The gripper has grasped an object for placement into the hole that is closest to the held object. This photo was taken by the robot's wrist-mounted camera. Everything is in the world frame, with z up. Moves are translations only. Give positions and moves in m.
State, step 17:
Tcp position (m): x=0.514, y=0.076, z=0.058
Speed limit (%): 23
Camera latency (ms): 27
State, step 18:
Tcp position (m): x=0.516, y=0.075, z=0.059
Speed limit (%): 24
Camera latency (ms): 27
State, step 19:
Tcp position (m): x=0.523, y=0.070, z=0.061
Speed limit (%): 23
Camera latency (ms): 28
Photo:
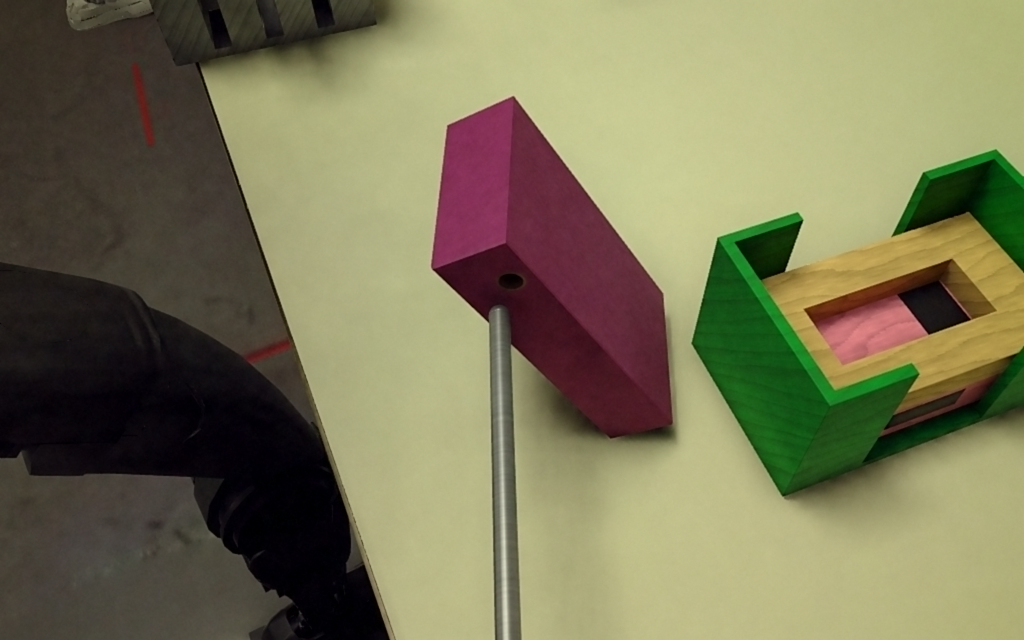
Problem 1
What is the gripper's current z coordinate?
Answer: 0.061 m
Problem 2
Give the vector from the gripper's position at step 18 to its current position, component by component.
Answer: x=0.007, y=-0.005, z=0.002
